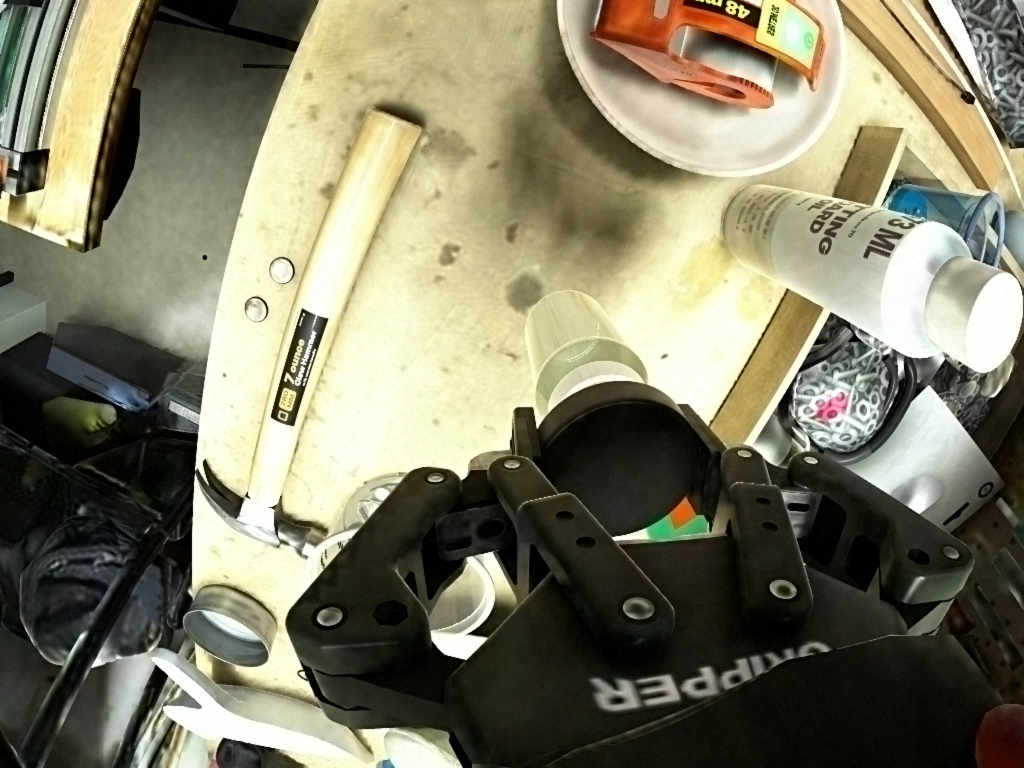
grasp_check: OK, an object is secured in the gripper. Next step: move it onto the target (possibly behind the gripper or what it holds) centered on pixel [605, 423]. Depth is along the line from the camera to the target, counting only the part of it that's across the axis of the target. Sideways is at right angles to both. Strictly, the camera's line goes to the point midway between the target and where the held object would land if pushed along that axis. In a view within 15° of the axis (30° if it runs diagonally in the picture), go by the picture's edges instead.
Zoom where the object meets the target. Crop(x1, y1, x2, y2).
crop(420, 270, 760, 610)
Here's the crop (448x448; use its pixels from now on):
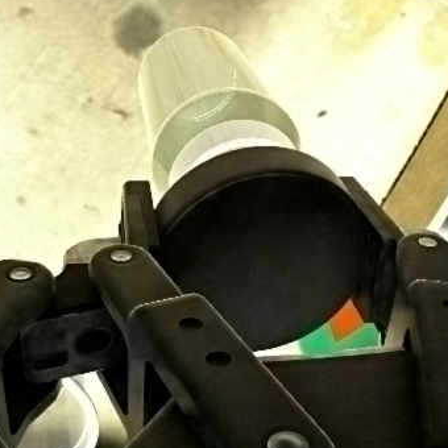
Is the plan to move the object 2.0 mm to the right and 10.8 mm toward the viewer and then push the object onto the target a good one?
No. That move goes the wrong way. Shift the object 2.0 mm to the right and 10.8 mm away from the viewer. Then push it straight on.
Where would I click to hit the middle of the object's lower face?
(251, 242)
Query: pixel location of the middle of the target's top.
(244, 202)
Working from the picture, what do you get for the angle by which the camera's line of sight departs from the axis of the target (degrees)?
33
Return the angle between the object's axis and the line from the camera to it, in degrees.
37
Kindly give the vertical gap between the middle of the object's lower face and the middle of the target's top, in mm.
33.0
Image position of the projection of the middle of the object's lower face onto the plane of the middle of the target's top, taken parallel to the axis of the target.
(225, 174)
